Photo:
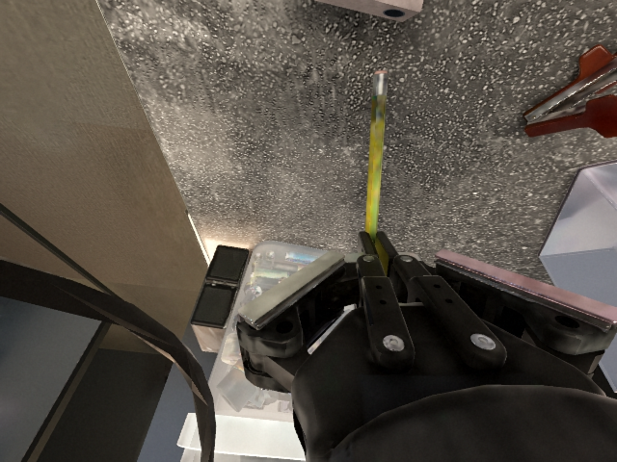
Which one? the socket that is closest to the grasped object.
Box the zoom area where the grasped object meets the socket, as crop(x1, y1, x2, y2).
crop(310, 0, 480, 170)
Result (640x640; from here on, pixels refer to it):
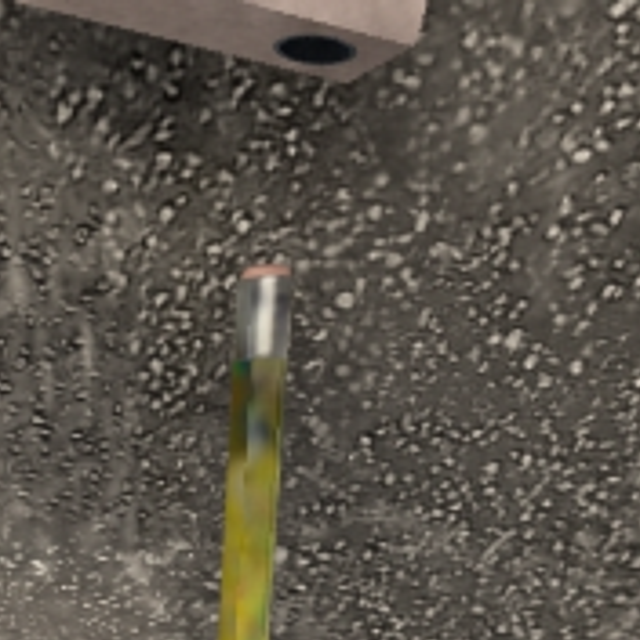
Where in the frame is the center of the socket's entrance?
(314,50)
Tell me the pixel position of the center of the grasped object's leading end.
(263,267)
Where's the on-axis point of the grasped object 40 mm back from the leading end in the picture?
(244,568)
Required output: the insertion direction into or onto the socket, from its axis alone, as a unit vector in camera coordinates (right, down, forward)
[0.14, -0.90, -0.42]
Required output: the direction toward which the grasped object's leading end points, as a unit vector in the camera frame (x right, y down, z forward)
[-0.04, -0.92, -0.38]
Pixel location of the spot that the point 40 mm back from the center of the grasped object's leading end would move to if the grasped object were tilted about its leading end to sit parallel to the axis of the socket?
(197,565)
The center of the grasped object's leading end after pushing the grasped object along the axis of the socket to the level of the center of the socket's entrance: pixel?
(308,62)
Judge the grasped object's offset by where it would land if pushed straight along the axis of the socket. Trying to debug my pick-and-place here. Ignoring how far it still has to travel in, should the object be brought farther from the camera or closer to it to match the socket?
Closer
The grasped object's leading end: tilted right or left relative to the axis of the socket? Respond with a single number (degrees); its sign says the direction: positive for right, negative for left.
-10
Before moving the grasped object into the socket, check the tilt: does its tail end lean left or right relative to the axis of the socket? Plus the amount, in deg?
right, 10 degrees
